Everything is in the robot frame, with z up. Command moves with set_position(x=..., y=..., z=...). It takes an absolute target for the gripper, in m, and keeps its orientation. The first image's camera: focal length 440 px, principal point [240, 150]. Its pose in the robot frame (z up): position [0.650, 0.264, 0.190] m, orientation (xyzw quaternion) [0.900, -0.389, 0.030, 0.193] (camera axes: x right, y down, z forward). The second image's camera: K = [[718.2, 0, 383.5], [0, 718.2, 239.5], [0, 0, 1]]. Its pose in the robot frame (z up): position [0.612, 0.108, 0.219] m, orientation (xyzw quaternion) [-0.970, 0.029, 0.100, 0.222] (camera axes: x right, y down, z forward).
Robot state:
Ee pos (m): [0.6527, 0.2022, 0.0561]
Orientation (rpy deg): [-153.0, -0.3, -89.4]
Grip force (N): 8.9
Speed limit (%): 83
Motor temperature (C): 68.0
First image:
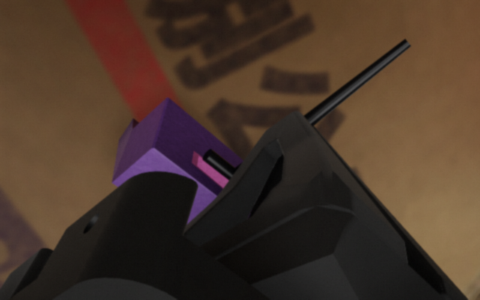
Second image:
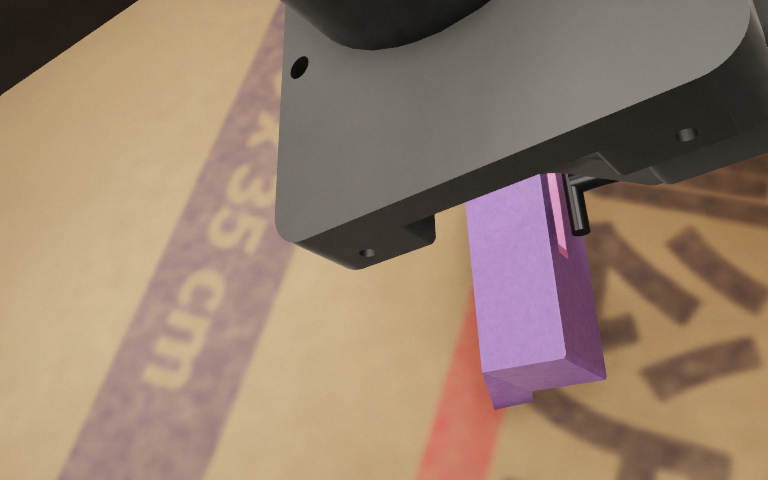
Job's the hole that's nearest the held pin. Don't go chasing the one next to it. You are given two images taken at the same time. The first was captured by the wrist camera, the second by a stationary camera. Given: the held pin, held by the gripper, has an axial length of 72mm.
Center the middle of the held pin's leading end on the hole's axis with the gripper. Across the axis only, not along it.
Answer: set_position(x=0.6534, y=0.2012, z=0.0543)
